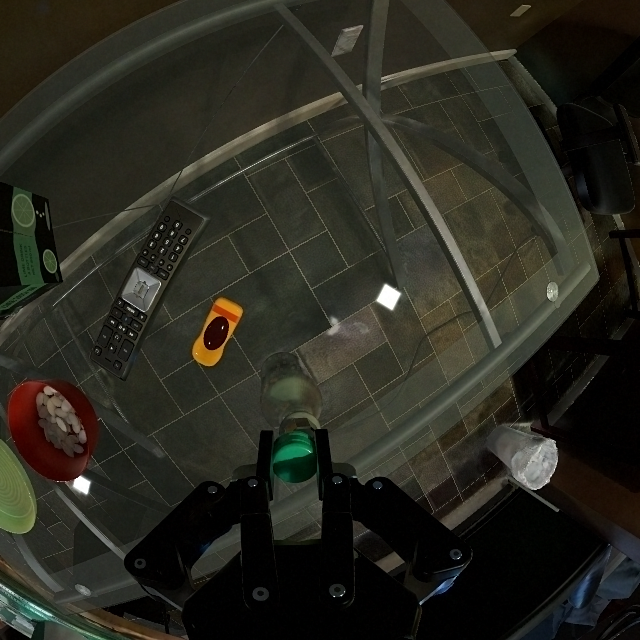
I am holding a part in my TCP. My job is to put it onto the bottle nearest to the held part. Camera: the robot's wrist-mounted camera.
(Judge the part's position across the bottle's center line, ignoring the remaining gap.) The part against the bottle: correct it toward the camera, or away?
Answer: toward the camera
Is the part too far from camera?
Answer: Yes
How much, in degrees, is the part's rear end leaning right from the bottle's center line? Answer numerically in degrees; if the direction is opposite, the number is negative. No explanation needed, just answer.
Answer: -6
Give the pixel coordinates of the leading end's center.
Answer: x=294, y=449
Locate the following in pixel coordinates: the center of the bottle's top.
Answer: x=303, y=441
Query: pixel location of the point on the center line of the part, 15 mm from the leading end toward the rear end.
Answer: x=295, y=463
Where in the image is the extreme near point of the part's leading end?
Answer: x=288, y=430
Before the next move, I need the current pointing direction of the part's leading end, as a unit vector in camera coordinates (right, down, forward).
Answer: [-0.09, -0.12, 0.99]
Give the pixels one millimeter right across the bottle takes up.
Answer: 1.7
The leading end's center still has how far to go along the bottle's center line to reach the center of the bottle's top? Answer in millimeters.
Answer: 3.6 mm
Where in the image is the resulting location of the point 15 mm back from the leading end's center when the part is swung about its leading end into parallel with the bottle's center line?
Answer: x=298, y=462
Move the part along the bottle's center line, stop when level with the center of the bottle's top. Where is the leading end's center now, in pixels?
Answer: x=293, y=447
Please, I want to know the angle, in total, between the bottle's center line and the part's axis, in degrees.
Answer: 6 degrees
